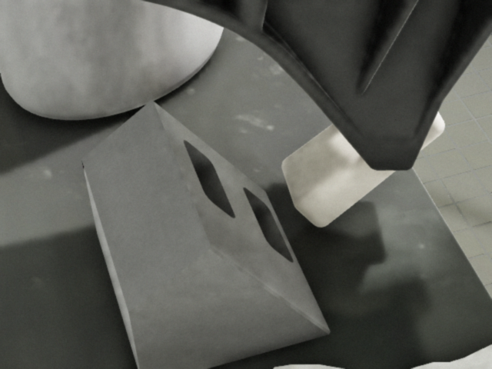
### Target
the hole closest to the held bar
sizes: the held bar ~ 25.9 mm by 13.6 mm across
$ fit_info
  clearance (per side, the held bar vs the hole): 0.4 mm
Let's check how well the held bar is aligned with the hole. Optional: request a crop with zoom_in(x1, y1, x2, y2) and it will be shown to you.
zoom_in(210, 90, 400, 280)
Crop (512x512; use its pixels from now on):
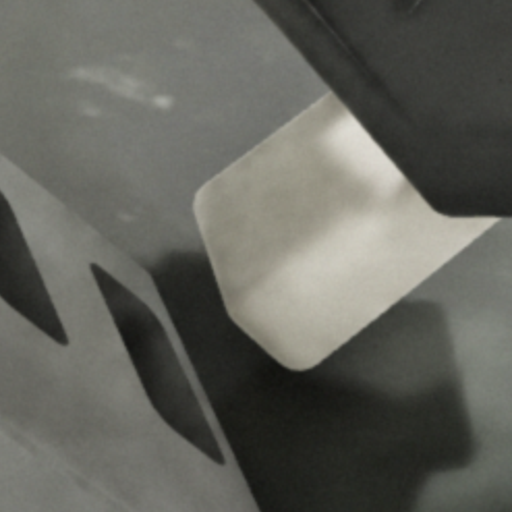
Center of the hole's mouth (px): (157, 363)
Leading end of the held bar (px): (235, 289)
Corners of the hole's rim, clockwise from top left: (83, 253), (157, 312), (232, 474), (157, 417)
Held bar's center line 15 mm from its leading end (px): (341, 206)
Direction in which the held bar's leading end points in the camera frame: [-0.76, 0.60, 0.24]
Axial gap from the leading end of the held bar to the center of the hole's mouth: 11.5 mm
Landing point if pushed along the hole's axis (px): (155, 352)
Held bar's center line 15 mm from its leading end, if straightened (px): (341, 206)
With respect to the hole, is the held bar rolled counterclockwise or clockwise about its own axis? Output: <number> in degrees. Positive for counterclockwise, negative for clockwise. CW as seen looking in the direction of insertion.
-13
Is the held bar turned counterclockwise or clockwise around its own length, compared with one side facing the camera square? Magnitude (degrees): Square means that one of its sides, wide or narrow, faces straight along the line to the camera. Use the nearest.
33° counterclockwise
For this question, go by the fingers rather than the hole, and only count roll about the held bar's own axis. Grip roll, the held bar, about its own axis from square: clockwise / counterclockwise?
Clockwise
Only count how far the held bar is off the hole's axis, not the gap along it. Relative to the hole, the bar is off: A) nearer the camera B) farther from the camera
B
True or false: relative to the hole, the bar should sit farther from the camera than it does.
False
